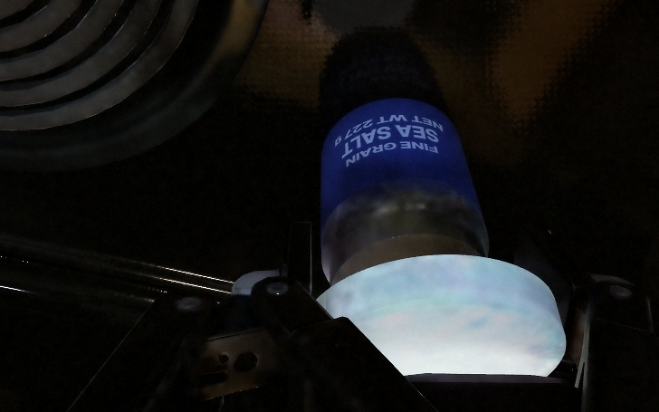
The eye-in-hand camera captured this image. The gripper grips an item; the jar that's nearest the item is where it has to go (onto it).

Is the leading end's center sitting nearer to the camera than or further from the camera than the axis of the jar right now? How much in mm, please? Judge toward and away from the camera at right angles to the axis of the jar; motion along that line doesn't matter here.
Nearer, 34.8 mm

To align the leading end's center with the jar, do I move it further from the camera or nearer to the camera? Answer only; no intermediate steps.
Further

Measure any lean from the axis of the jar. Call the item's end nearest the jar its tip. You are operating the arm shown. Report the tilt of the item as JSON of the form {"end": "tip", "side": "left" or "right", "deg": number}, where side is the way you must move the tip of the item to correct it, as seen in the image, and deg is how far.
{"end": "tip", "side": "left", "deg": 2}

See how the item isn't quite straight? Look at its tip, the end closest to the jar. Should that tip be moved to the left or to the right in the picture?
Left

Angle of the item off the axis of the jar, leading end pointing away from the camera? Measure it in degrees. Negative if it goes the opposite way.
-7

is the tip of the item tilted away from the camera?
no
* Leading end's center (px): (426, 325)
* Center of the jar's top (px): (410, 291)
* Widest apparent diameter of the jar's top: 162 px
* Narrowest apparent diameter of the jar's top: 101 px
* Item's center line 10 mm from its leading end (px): (431, 361)
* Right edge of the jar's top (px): (492, 278)
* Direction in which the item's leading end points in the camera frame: [-0.02, -0.75, 0.66]
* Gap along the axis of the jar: 39.3 mm
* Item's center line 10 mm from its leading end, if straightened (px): (432, 359)
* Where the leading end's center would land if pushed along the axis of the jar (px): (407, 222)
